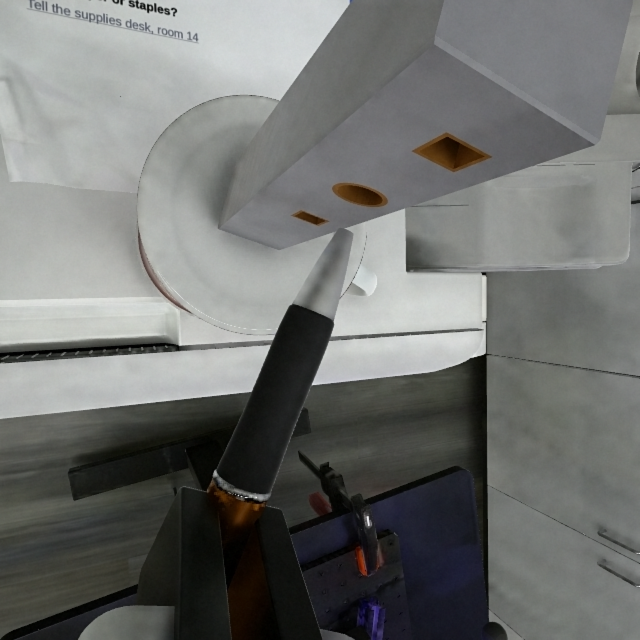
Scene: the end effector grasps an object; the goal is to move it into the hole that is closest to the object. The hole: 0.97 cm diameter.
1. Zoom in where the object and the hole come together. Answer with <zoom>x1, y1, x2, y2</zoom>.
<zoom>240, 120, 460, 340</zoom>
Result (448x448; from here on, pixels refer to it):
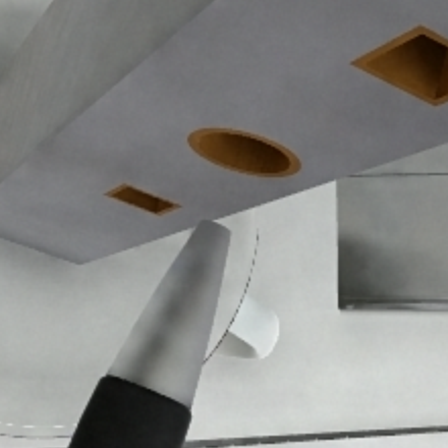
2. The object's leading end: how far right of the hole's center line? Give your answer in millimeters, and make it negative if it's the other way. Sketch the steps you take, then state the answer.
Leading end at [216, 227], hole at [243, 153]
Gap along the axis ≈ 8.0 mm
Pushed straight in, it lands at [236, 152]
Its miss has a component of 7.9 px left
Scale that way ≈ 9.81 px/mm
Offset = 7.9 / 9.81 = 0.8 mm
Answer: -0.8
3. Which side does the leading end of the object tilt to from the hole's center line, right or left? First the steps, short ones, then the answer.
Leading end at [216, 227]
20 mm back along its center line: [141, 408]
If it were straight, that would be at [165, 417]
The difference has a component of 25.2 px left
At about 9.96 px/mm, that's 25.2 / 9.96 = 2.5 mm
Its rear end leans asin(2.5 / 20) = 7° that way, so its leading end points right
Answer: Right
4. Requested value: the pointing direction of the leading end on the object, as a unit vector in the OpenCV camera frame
[0.38, -0.92, 0.06]
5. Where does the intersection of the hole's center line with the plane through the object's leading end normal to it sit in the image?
[223, 228]
